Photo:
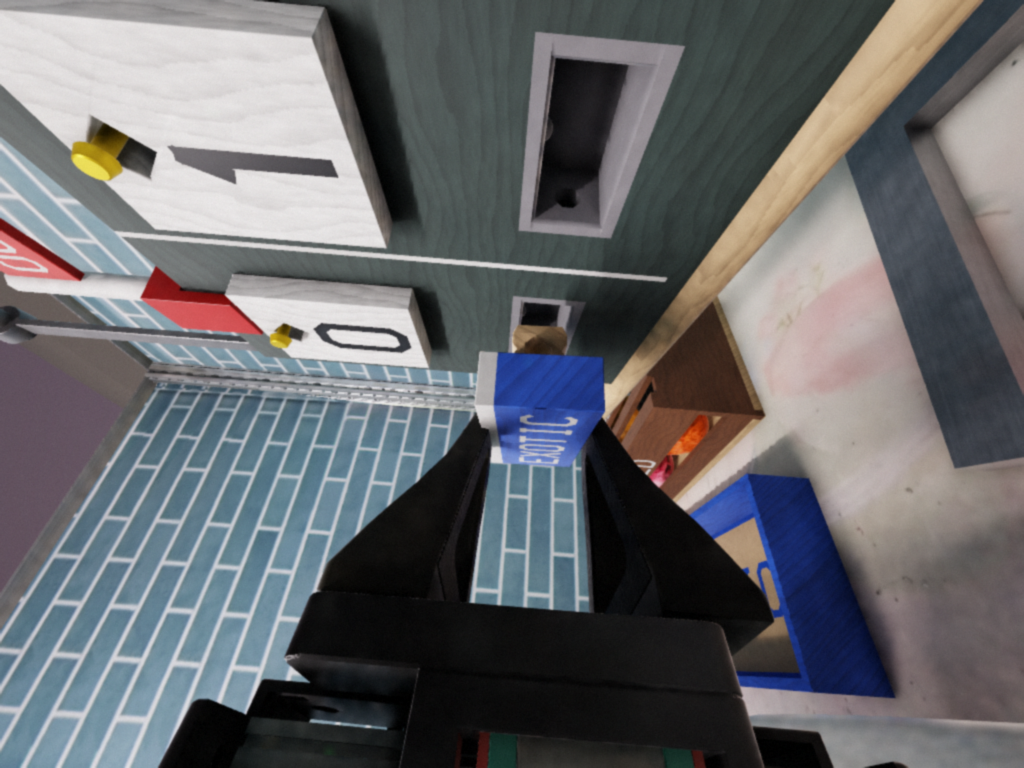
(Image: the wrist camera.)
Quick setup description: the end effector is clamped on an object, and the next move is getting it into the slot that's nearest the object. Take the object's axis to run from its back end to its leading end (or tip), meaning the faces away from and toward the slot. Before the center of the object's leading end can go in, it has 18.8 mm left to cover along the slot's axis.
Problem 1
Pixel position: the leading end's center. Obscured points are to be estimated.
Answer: [537, 351]
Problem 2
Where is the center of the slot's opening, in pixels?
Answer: [541, 331]
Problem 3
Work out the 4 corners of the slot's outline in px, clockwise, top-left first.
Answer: [522, 302], [573, 306], [557, 354], [516, 351]
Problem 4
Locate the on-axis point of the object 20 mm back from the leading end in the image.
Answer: [535, 400]
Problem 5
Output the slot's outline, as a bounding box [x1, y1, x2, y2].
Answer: [516, 302, 573, 354]
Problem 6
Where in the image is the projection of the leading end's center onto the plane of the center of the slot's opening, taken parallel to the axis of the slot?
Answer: [539, 308]
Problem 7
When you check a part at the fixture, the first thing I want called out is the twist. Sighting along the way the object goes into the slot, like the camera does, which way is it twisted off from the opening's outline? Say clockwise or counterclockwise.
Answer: counterclockwise
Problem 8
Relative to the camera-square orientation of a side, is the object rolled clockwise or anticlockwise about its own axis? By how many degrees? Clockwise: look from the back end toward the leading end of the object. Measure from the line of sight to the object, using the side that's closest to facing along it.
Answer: 1.7 degrees clockwise
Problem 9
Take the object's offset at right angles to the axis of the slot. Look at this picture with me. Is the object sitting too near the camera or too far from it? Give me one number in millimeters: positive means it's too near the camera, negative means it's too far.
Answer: +18.0 mm
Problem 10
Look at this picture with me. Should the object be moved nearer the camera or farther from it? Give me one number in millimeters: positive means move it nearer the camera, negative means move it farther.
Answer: -18.0 mm
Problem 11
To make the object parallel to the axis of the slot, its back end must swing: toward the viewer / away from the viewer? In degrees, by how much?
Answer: 0.4 degrees away
